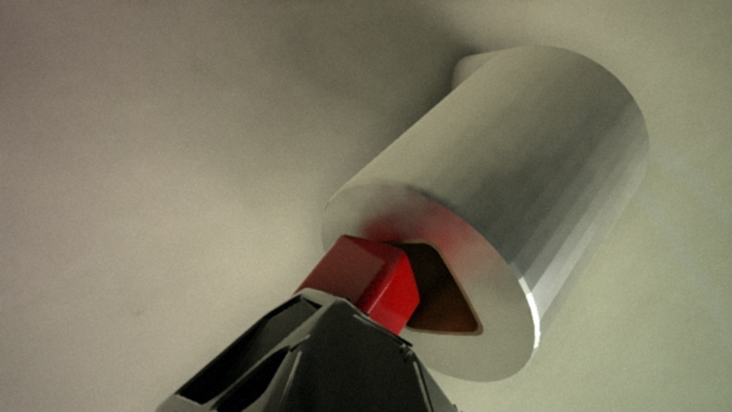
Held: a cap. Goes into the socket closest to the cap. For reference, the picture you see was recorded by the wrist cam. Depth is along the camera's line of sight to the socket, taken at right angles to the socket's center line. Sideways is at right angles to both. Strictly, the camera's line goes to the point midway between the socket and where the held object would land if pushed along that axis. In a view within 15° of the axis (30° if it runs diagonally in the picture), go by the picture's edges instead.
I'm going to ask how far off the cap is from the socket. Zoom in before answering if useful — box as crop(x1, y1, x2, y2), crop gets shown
crop(250, 72, 590, 412)
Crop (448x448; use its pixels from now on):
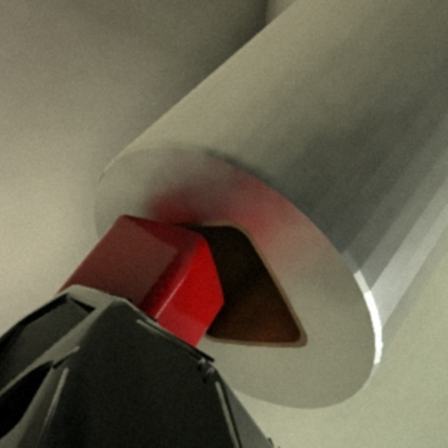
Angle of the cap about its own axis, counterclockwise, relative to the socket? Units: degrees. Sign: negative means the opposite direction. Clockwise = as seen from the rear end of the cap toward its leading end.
-22.4
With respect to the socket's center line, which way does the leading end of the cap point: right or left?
left
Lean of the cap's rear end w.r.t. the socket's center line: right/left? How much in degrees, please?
6.3° right
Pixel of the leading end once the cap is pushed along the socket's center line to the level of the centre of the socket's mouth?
(178, 251)
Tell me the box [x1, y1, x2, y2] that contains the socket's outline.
[139, 222, 309, 345]
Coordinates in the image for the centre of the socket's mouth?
(220, 286)
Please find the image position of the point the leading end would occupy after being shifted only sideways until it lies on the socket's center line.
(214, 294)
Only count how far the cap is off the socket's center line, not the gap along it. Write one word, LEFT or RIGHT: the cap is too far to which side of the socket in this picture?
LEFT
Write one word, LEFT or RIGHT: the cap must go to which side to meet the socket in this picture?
RIGHT
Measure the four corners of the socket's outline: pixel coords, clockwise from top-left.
(139, 231), (241, 222), (309, 345), (203, 338)
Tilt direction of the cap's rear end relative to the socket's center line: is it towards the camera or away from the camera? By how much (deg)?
1.8° away
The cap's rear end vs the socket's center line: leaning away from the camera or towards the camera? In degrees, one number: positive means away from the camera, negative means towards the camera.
+1.8
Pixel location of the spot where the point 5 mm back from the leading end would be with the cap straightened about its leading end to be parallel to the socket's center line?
(142, 290)
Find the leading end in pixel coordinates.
(171, 259)
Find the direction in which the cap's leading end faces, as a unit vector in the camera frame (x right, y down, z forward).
[0.52, -0.64, 0.57]
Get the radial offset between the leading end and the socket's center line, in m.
0.0055
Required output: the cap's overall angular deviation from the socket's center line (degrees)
6.6
